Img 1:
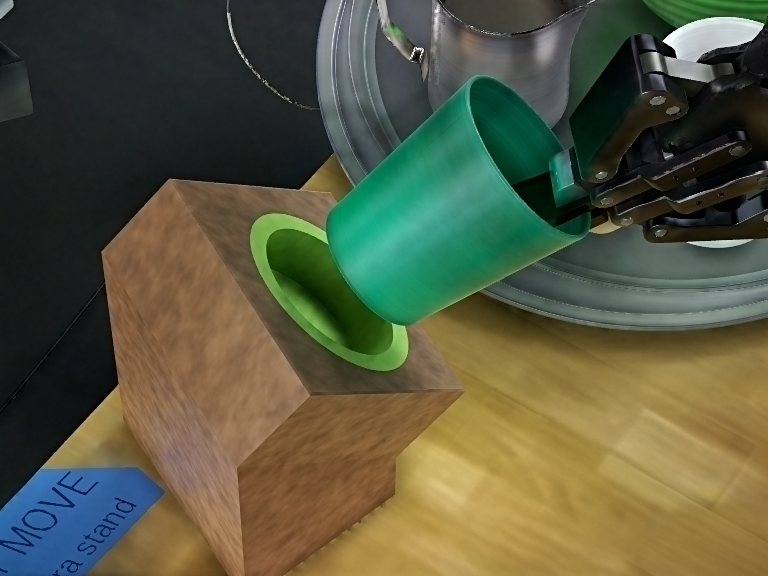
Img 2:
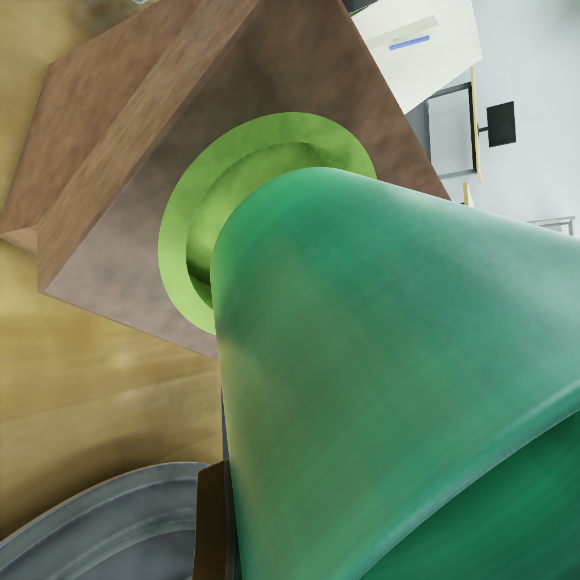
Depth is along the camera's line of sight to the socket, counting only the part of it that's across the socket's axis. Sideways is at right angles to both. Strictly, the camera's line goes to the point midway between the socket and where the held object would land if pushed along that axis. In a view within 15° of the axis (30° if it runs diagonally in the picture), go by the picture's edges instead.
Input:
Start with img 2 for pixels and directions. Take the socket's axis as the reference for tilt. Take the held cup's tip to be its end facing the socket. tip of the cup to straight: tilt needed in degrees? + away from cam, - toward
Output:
-8°
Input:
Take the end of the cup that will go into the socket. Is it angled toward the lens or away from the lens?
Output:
Away from the lens
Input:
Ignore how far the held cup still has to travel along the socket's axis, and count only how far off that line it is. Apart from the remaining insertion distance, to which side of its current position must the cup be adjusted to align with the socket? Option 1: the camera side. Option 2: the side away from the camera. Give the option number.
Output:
2
